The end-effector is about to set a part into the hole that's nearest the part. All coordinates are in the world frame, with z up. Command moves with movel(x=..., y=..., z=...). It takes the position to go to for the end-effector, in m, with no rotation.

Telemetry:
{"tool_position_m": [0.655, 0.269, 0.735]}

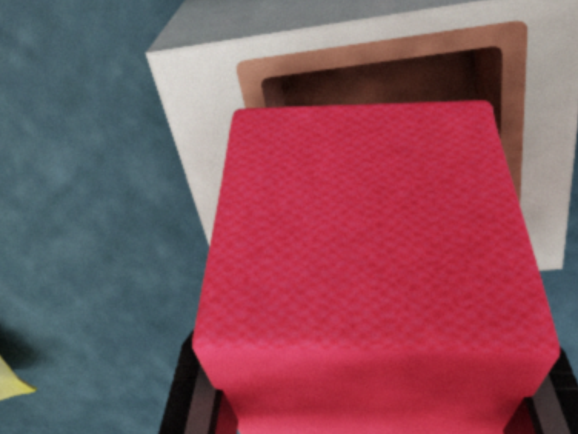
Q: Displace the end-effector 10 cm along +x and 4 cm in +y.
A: movel(x=0.755, y=0.309, z=0.735)
